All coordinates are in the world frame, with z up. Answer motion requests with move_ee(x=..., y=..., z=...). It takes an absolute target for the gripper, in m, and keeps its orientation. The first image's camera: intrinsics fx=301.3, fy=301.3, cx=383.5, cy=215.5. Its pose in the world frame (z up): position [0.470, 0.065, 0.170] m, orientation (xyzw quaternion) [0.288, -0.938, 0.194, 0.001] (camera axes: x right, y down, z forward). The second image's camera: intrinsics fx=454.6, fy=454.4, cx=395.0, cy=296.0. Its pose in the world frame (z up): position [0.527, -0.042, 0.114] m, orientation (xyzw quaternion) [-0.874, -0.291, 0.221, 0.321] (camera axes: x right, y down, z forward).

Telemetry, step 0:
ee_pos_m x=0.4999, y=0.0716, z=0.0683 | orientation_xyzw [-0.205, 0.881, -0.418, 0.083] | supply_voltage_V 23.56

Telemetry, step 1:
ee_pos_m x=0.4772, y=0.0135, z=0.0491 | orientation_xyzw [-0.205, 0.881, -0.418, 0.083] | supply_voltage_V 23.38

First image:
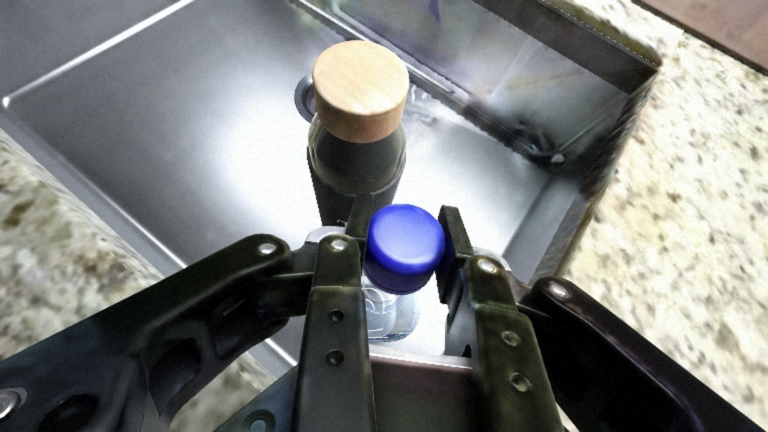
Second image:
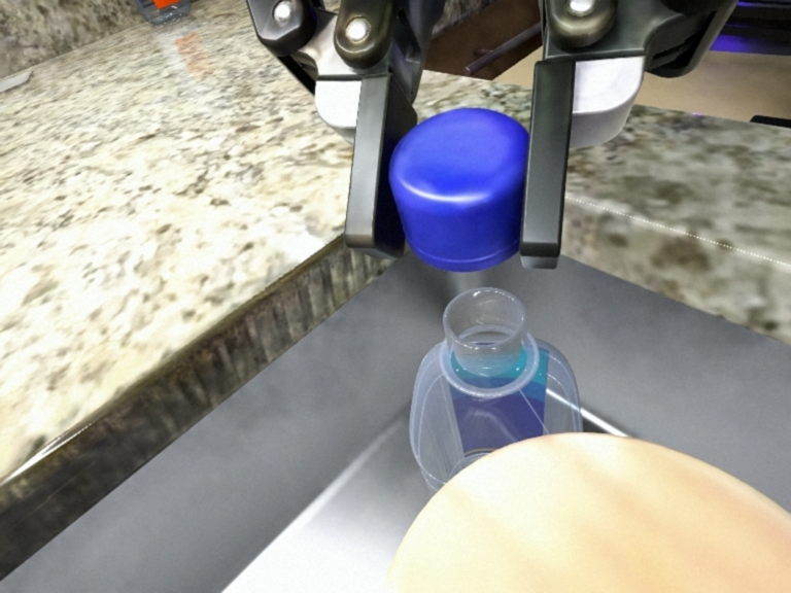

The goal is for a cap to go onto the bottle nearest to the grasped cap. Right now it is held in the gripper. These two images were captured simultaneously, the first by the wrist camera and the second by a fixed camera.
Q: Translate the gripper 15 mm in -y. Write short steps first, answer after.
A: Now at x=0.4772, y=0.0135, z=0.0491
Move by x=0.0000, y=-0.0150, z=0.0000
x: 0.4772 + 0.0000 = 0.4772
y: 0.0135 - 0.0150 = -0.0015
z: 0.0491 + 0.0000 = 0.0491
Answer: move_ee(x=0.4772, y=-0.0015, z=0.0491)
